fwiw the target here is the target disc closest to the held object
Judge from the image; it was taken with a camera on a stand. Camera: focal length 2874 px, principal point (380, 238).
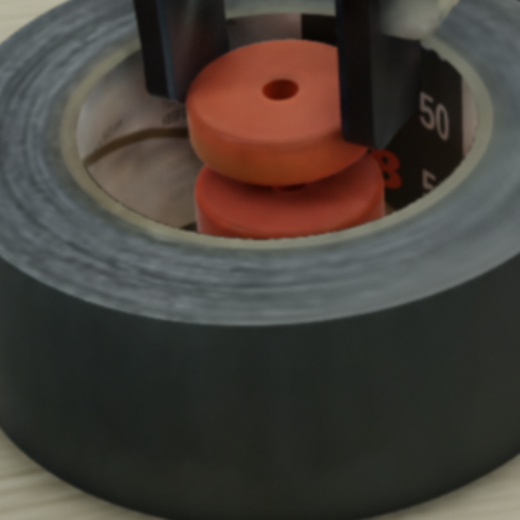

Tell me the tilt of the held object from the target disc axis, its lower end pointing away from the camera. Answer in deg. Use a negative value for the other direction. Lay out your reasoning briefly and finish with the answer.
If it were straight, the held object would be seen about 56° from end-on
It's seen about 55° from end-on
Its back end leans 56 - 55 = 1° toward the camera, so its lower end points away from the camera
So: 1
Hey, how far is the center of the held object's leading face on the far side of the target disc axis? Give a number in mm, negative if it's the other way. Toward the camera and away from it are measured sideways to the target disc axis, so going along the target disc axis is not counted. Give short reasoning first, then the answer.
Lower end at (284, 132), target disc at (288, 180)
Gap along the axis ≈ 4.6 mm
Pushed straight on, it lands at (285, 152)
Its miss has a component of 28.2 px away from the camera
Scale that way ≈ 2.92 px/mm
Offset = 28.2 / 2.92 = 9.7 mm
So: 9.7
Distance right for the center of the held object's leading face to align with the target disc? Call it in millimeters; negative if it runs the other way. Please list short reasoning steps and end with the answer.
Lower end at (284, 132), target disc at (288, 180)
Gap along the axis ≈ 4.6 mm
Pushed straight on, it lands at (285, 152)
Its miss has a component of 1.3 px left
Scale that way ≈ 5.1 px/mm
Offset = 1.3 / 5.1 = 0.3 mm
So: 0.3
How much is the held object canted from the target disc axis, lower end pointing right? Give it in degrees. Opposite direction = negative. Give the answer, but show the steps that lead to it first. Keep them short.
Lower end at (284, 132)
10 mm back along its center line: (280, 90)
If it were straight, that would be at (281, 90)
The difference has a component of 1.4 px left
At about 5.15 px/mm, that's 1.4 / 5.15 = 0.3 mm
Its back end leans asin(0.3 / 10) = 2° that way, so its lower end points right
So: 2
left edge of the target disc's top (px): (193, 185)
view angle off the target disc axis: 55°
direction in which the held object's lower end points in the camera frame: [0.06, 0.79, 0.61]
